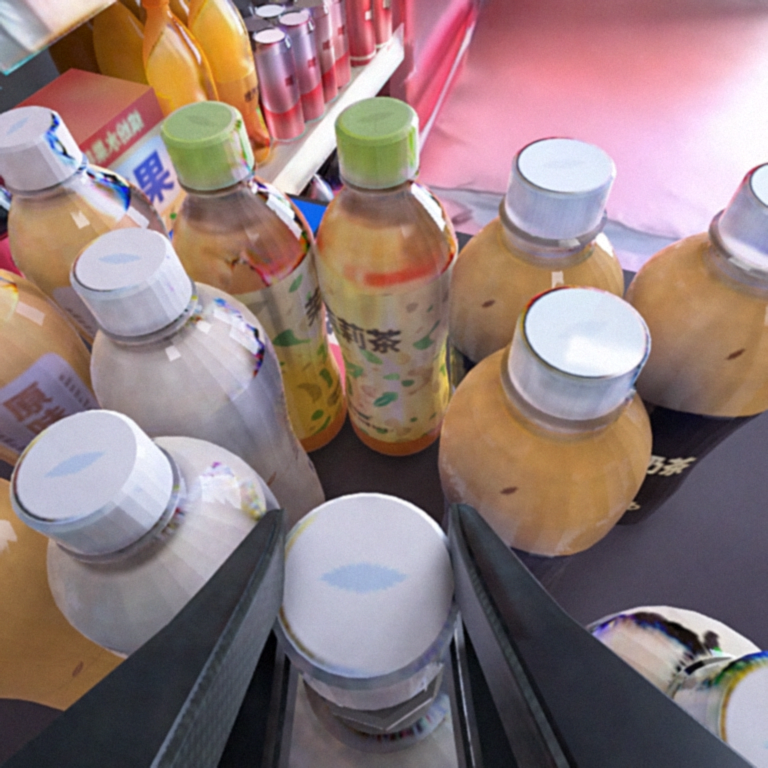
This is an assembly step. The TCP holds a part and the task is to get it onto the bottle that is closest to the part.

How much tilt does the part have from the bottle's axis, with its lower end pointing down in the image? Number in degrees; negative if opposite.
5
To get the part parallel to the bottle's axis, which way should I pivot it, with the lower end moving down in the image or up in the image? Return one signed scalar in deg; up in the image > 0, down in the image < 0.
5
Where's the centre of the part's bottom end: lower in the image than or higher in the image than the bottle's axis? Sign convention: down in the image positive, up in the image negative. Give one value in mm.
-5.0
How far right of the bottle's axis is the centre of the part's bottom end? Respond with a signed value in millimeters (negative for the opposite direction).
-1.1
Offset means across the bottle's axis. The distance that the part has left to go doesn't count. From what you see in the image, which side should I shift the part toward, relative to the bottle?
The right
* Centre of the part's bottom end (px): (370, 612)
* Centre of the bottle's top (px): (377, 647)
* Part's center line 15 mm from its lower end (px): (364, 584)
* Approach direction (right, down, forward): [0.02, 0.55, 0.83]
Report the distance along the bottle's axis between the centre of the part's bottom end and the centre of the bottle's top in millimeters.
Hard to tell when looking along the axis: probably 2 to 14 mm. A look from the side would settle it.
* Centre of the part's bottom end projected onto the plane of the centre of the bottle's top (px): (371, 618)
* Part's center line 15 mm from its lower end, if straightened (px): (365, 593)
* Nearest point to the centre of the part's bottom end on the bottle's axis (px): (375, 642)
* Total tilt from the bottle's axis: 5°
